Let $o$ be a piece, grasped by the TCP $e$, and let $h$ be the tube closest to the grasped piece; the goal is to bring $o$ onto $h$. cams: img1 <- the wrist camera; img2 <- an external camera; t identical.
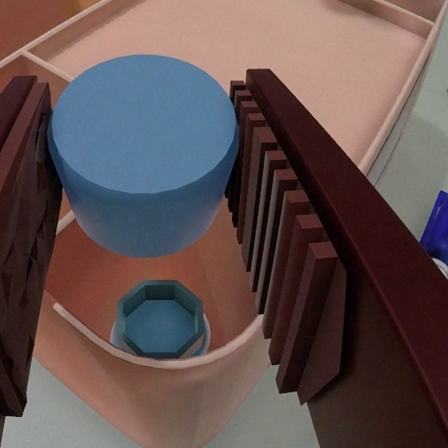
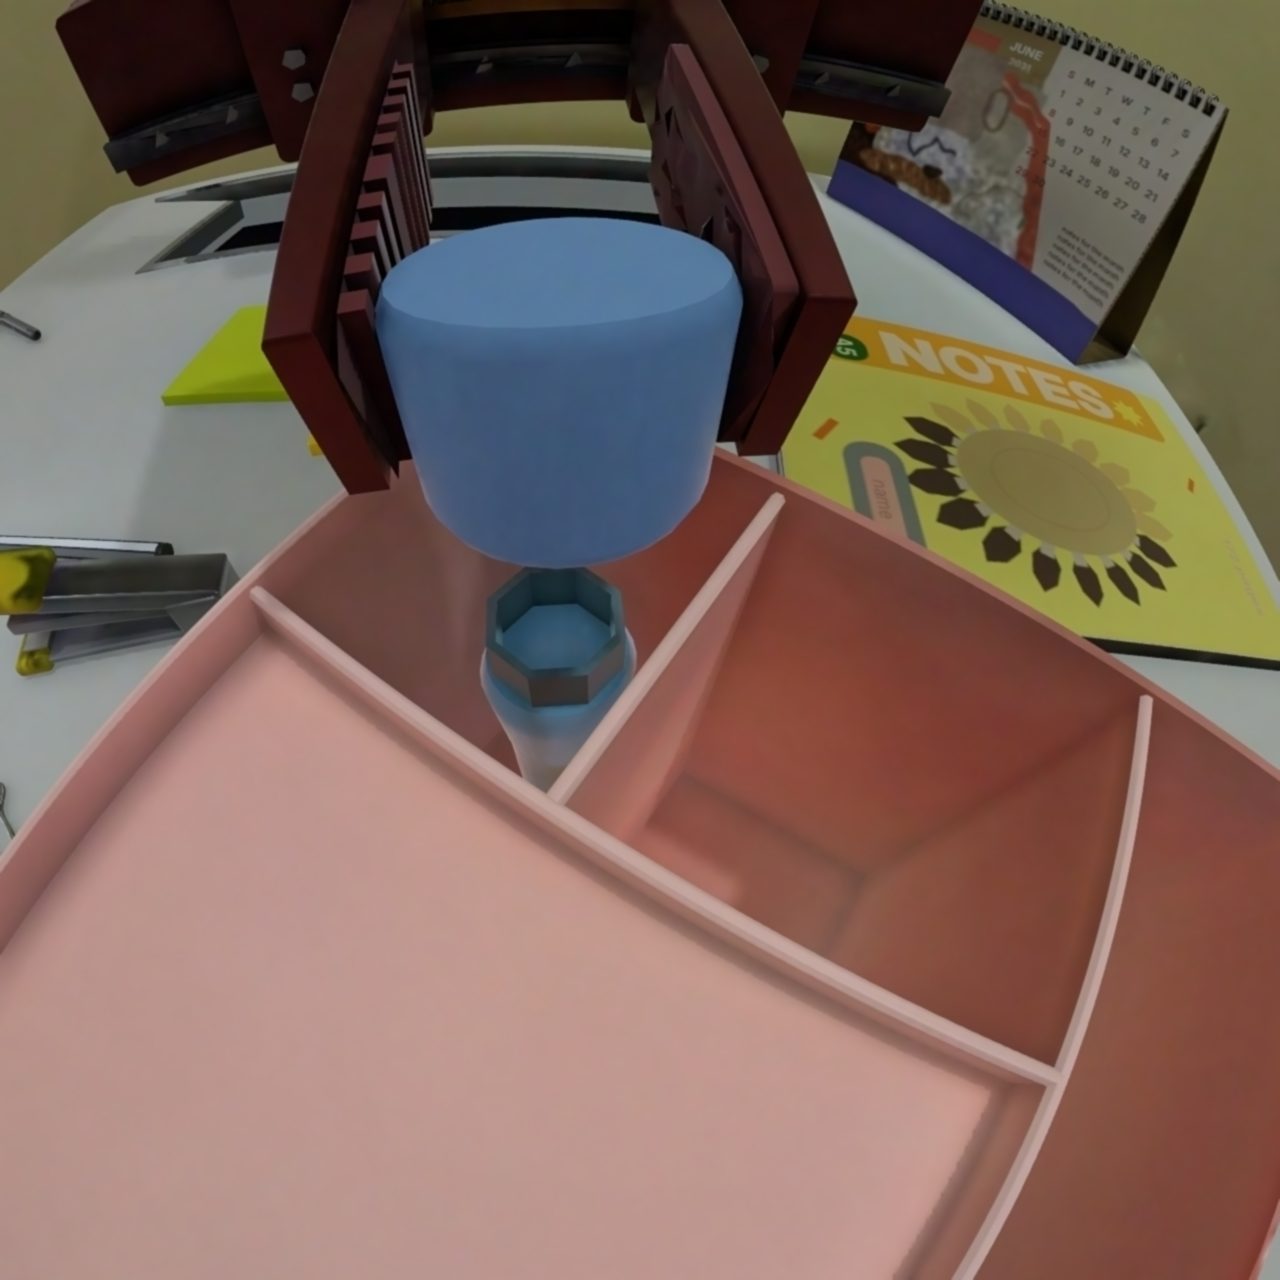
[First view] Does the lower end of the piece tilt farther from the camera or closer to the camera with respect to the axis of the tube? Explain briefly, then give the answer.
Lower end at (145, 195)
20 mm back along its center line: (143, 119)
If it were straight, that would be at (141, 109)
The difference has a component of 9.7 px closer to the camera
At about 4.69 px/mm, that's 9.7 / 4.69 = 2.1 mm
Its back end leans asin(2.1 / 20) = 6° that way, so its lower end points farther from the camera
Answer: Farther
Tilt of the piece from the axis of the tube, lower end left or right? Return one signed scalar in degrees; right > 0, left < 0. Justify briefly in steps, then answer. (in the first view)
Lower end at (145, 195)
20 mm back along its center line: (143, 119)
If it were straight, that would be at (141, 109)
The difference has a component of 2.3 px right
At about 6.97 px/mm, that's 2.3 / 6.97 = 0.3 mm
Its back end leans asin(0.3 / 20) = 1° that way, so its lower end points left
Answer: -1
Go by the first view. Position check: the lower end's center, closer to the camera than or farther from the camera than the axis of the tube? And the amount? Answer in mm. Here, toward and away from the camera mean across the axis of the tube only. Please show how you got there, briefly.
The first view: lower end at (145, 195), tube at (160, 317)
The second view: lower end at (566, 477), tube at (554, 617)
Let g be the gap along the axis, d the offset away from the first view's camera, and s the offset to the right in the first view
s ≈ -1.8 mm
In the first view it looks 21.2 mm out along the axis: 0.4 g + 0.92 d + 0.02 s = 21.2
In the second view it looks 12.8 mm out along the axis: 0.57 g - 0.82 d - 0.02 s = 12.8
Solving: g = 34.2 mm, d = 8.2 mm
Answer: 8.2 mm farther
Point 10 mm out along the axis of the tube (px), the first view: (159, 298)
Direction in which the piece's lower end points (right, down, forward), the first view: [-0.02, 0.62, 0.79]
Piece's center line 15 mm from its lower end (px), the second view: (559, 329)
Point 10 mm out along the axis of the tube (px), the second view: (551, 572)
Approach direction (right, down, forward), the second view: [-0.06, 0.54, 0.84]
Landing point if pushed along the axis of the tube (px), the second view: (572, 666)
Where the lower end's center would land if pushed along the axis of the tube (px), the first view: (150, 285)
